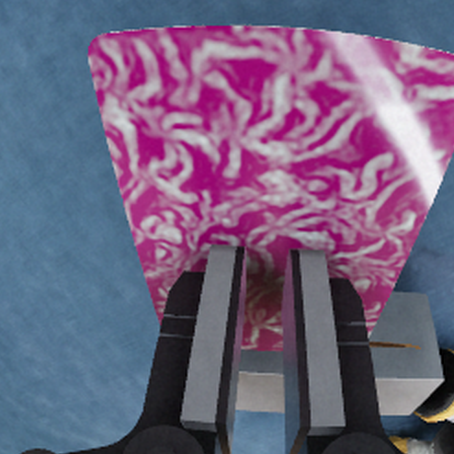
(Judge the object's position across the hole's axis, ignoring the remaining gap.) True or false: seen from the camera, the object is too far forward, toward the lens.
True
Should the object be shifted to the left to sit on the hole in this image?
No
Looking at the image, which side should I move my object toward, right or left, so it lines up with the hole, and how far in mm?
Right, 20.9 mm
